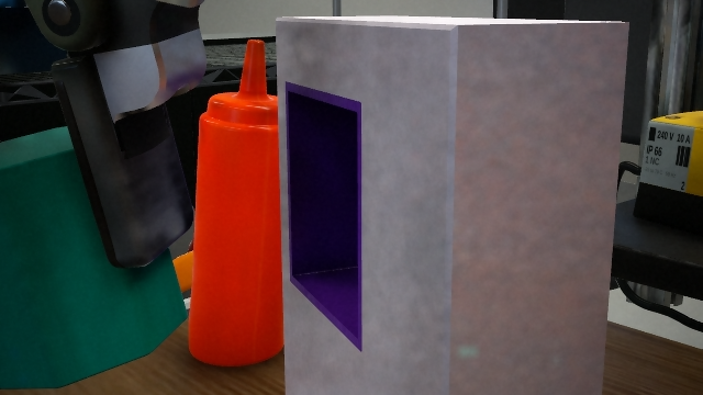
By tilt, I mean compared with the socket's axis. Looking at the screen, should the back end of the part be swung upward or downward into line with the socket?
upward
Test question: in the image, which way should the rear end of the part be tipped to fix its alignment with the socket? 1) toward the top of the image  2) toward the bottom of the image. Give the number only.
1
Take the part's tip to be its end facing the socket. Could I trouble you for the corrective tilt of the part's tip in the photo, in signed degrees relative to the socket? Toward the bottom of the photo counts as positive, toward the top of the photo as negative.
+12°
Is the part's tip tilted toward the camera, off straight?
No.
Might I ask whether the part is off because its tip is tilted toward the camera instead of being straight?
No
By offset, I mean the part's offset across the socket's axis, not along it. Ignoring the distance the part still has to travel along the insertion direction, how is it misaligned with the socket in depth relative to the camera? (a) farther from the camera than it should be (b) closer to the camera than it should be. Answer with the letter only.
a
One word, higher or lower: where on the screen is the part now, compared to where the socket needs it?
higher
